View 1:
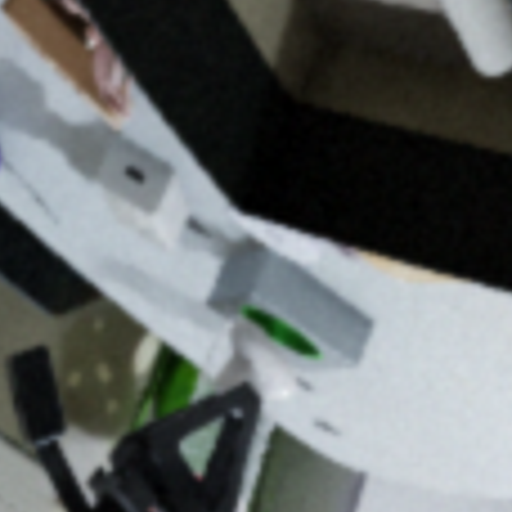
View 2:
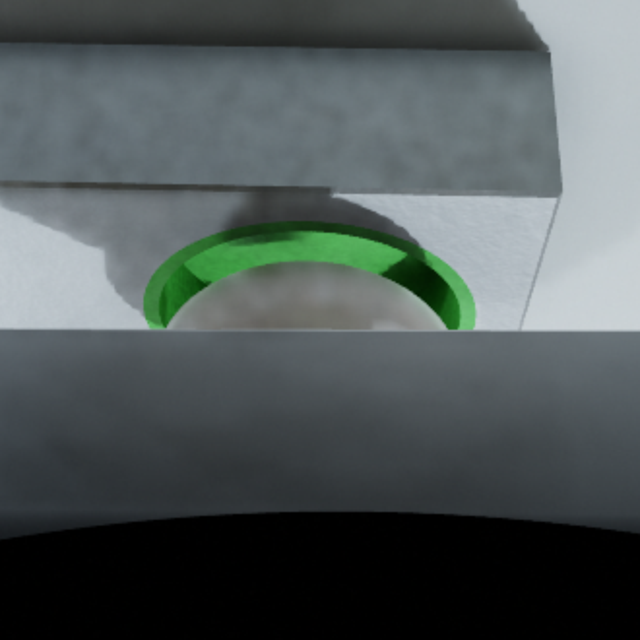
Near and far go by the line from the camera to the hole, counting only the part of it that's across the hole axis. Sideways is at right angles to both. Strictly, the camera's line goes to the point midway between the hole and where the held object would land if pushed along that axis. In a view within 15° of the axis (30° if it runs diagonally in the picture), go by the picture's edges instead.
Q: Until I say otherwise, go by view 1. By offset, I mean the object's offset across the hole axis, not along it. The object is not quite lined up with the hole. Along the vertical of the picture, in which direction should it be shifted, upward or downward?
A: Downward
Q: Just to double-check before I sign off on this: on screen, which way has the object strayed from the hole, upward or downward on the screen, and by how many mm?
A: Upward, 3 mm
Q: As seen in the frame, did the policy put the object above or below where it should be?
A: Above
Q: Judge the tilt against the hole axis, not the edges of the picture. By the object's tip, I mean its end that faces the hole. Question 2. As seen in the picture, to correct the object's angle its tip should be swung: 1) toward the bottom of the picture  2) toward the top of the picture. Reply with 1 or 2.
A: 2
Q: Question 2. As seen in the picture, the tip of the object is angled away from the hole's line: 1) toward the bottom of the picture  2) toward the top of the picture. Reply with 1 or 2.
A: 1
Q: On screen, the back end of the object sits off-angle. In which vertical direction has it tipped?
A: Up
